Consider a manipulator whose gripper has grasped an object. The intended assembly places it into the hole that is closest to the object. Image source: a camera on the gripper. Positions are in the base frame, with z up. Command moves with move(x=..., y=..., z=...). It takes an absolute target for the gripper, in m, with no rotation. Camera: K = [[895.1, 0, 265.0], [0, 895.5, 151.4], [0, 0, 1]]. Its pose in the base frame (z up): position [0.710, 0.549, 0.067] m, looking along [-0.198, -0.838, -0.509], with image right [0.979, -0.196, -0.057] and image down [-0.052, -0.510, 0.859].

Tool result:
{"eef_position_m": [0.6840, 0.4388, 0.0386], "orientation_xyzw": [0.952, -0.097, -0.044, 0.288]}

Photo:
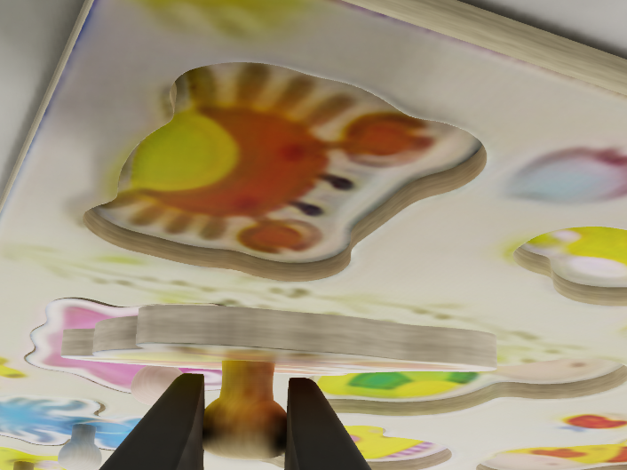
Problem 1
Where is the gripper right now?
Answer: [0.6840, 0.4388, 0.0386]
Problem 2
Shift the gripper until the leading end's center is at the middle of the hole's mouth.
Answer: move(x=0.6839, y=0.4369, z=0.0172)
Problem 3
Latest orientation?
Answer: [0.952, -0.097, -0.044, 0.288]
